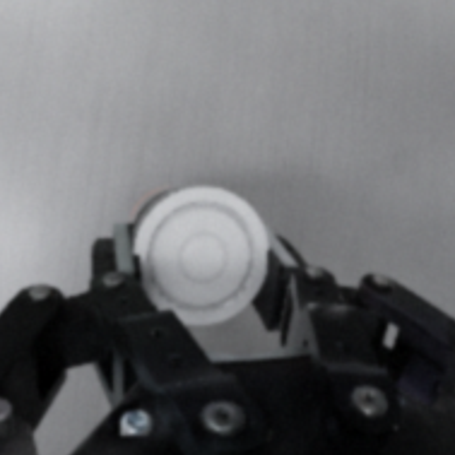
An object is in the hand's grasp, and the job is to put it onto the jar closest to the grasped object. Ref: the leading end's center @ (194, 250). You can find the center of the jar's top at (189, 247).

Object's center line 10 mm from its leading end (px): (201, 256)
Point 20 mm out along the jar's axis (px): (199, 255)
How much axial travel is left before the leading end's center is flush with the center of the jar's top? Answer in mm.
Can't tell exactly from nearly end-on: about 1 to 19 mm. A look from the side would help.
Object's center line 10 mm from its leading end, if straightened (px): (199, 254)
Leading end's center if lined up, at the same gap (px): (194, 251)
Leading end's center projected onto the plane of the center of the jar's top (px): (190, 246)
